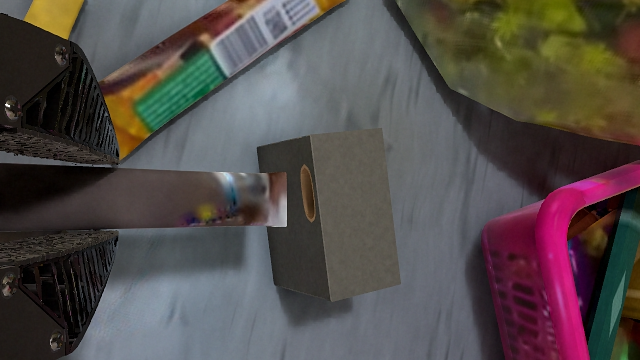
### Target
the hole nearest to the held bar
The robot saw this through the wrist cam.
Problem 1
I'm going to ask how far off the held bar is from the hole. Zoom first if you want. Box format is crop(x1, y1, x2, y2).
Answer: crop(120, 0, 440, 320)
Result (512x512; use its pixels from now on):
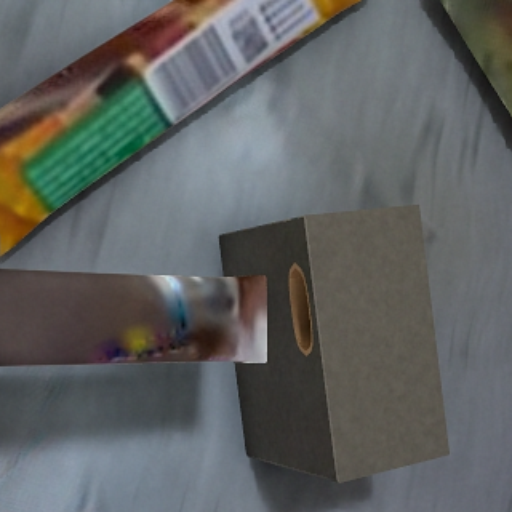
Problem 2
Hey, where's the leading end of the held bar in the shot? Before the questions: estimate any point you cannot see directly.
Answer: [266, 319]
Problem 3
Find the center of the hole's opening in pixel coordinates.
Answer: [300, 309]
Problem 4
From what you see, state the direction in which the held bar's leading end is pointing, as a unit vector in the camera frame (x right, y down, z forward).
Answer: [0.78, 0.03, 0.62]
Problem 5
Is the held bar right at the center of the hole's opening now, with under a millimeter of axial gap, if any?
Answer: No
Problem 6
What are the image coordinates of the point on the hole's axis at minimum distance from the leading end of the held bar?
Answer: [242, 318]
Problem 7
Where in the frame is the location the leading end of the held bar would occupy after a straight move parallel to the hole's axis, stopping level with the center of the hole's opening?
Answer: [326, 310]
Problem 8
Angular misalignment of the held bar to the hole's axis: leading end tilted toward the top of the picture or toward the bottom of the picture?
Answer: Down
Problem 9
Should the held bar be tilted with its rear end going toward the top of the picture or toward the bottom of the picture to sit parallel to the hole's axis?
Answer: Down
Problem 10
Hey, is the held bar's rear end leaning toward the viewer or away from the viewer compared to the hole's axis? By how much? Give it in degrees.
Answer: Toward, 10.3°
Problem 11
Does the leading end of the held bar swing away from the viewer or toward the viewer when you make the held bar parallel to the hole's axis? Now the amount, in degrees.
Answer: Toward, 10.3°
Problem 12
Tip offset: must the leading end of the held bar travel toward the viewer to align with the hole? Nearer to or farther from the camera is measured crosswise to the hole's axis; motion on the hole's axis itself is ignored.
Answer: No
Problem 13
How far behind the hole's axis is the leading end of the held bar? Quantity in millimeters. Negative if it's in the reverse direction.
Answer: -14.6
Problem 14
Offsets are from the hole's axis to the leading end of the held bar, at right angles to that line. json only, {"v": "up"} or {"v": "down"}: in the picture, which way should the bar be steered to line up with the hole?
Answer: {"v": "up"}
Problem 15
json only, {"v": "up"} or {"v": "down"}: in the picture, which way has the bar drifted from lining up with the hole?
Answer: {"v": "down"}
